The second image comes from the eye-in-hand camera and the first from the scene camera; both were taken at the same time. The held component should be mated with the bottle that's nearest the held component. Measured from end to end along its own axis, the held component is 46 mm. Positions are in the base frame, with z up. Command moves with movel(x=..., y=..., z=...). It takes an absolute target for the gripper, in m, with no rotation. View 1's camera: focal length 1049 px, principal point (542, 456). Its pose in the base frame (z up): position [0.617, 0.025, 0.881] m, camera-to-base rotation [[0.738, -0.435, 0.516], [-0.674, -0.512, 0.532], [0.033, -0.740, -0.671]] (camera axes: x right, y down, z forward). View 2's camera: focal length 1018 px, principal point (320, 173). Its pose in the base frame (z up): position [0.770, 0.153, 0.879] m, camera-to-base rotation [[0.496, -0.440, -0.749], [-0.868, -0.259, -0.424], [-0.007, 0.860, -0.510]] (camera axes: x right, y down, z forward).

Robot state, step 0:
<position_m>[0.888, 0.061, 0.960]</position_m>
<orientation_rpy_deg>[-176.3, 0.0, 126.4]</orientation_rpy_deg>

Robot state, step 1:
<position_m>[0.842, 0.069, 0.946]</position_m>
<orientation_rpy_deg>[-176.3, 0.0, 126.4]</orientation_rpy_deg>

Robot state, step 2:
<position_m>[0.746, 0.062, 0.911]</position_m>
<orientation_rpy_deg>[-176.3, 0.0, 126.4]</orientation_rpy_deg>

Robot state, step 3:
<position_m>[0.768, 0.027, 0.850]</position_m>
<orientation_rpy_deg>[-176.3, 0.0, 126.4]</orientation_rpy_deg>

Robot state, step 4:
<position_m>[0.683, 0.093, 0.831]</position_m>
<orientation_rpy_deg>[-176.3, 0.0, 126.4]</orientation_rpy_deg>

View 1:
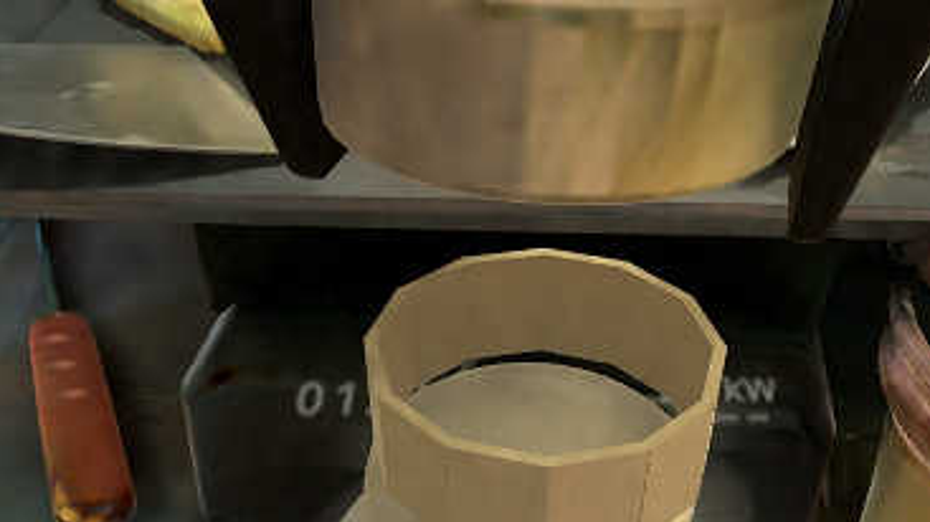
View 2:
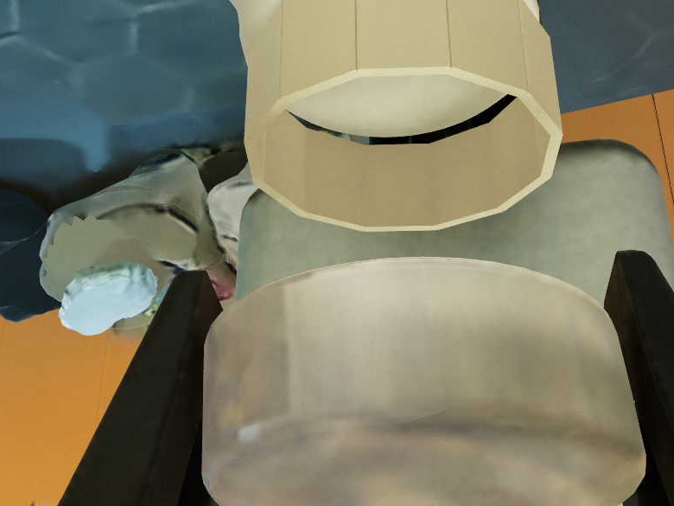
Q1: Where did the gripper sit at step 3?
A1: [0.768, 0.027, 0.850]
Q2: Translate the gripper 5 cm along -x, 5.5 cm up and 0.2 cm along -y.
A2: movel(x=0.633, y=0.091, z=0.886)
